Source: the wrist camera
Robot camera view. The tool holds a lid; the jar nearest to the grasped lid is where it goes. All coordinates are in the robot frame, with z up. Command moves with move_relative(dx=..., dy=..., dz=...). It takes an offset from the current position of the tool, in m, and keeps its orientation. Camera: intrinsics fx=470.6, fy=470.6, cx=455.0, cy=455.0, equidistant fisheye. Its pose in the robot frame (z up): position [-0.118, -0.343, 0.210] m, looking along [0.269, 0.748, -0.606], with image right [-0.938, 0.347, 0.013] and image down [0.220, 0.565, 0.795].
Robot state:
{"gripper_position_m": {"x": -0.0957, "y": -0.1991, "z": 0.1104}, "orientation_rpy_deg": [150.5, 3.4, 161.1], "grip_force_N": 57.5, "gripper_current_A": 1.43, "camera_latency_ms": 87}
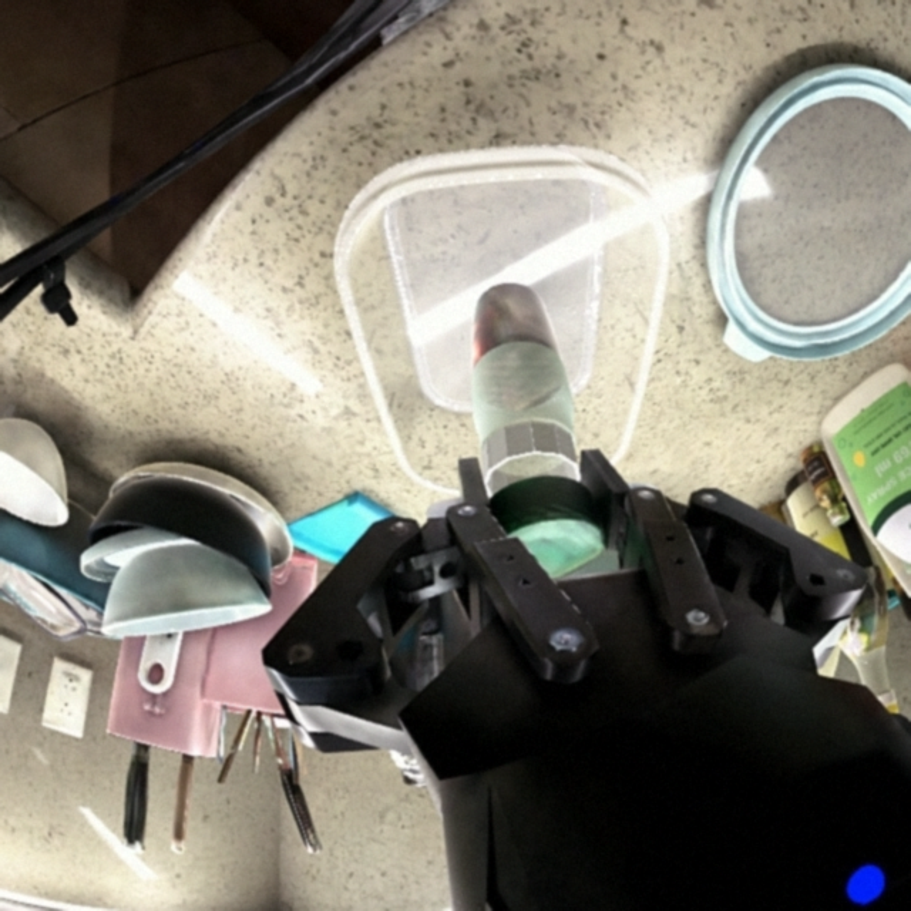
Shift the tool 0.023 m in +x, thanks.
move_relative(dx=0.0230, dy=0.0000, dz=0.0000)
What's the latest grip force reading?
57.5 N
